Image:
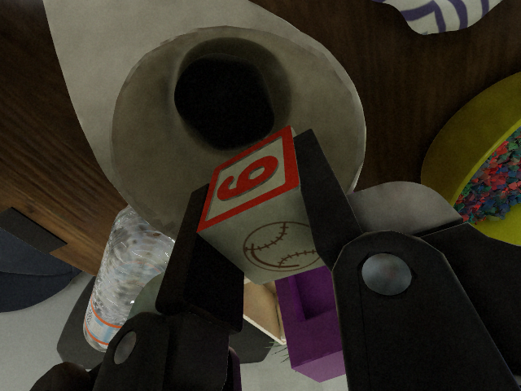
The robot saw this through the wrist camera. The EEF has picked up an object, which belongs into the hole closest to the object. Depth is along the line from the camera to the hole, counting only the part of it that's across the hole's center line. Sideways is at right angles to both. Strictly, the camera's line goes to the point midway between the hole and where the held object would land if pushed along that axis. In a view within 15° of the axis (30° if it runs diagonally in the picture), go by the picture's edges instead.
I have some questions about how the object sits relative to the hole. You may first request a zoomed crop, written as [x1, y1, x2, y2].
[200, 81, 510, 391]
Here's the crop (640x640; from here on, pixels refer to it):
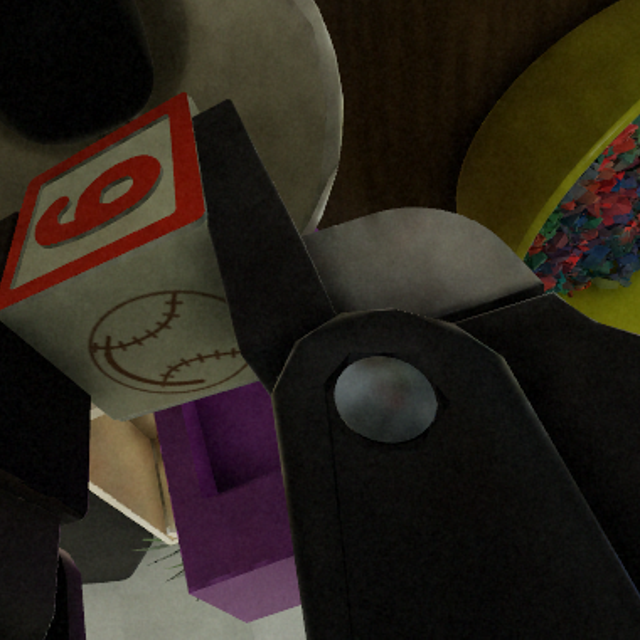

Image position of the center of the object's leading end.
[194, 318]

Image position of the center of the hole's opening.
[251, 392]

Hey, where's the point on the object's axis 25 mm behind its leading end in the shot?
[111, 217]

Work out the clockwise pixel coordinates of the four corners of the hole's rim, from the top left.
[169, 365], [292, 304], [368, 432], [203, 500]

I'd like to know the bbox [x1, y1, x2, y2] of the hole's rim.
[169, 304, 368, 500]

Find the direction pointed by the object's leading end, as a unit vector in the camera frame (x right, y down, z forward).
[0.54, 0.64, 0.54]

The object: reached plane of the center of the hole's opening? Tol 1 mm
no

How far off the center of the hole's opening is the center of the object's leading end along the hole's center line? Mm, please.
40 mm

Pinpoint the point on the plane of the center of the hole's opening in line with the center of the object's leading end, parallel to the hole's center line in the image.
[277, 421]

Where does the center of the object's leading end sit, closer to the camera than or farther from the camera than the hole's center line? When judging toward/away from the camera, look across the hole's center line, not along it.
closer

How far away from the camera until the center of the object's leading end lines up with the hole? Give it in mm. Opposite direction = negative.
9

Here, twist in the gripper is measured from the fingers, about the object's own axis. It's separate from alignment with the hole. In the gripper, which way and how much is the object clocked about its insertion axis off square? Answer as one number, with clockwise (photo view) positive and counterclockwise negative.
2.1°

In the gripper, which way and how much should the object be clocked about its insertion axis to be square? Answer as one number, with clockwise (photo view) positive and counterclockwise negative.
-2.1°

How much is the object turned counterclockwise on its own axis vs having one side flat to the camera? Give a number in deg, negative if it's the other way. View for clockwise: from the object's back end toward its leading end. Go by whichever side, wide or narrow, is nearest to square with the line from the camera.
-25.3

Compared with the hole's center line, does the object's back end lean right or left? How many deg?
left, 0.9°

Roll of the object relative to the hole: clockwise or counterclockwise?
clockwise
